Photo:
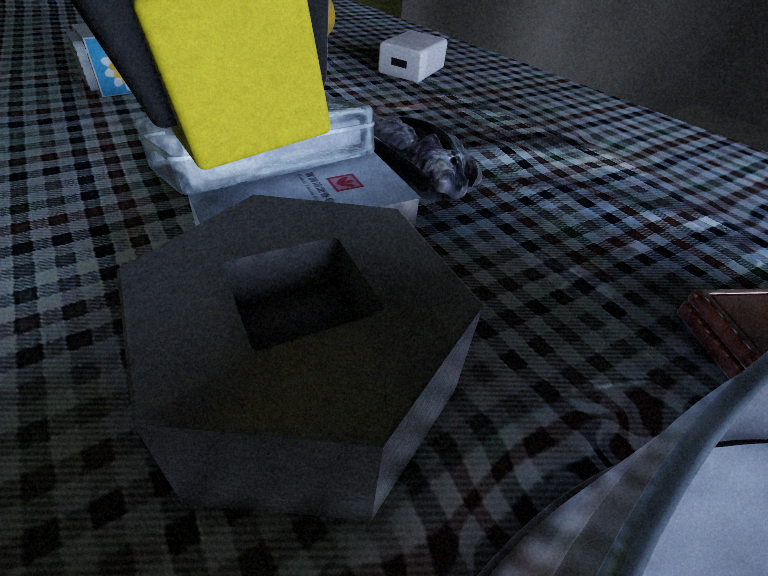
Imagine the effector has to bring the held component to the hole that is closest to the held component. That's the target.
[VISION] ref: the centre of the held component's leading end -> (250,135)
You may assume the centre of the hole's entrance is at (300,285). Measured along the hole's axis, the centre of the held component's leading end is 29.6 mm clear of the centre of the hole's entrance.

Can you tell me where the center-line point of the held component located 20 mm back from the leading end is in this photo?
(218,28)
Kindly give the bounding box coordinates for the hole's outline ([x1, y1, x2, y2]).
[221, 236, 386, 352]
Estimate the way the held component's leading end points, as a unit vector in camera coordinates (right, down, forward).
[0.10, 0.77, 0.63]
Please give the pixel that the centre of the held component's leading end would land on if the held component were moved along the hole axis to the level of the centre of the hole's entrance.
(265,244)
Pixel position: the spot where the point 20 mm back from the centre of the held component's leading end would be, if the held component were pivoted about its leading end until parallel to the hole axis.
(235,29)
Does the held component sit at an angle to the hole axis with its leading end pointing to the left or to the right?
right
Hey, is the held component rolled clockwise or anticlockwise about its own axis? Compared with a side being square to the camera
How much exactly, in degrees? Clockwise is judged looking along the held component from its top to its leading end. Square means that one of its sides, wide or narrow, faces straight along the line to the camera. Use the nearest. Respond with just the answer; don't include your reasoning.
anticlockwise, 12°
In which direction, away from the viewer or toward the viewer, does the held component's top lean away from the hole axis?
away
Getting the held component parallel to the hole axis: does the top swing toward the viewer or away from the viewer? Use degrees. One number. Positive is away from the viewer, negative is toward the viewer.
-7
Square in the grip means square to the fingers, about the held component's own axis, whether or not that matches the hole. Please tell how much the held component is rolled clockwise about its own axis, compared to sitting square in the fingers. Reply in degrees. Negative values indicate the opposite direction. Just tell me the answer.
0
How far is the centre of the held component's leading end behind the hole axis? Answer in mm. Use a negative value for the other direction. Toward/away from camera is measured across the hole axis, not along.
+17.0
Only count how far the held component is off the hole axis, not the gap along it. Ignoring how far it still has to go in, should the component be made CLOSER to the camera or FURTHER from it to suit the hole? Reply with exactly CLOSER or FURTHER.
CLOSER
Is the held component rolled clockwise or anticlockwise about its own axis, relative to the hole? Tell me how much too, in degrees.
anticlockwise, 5°
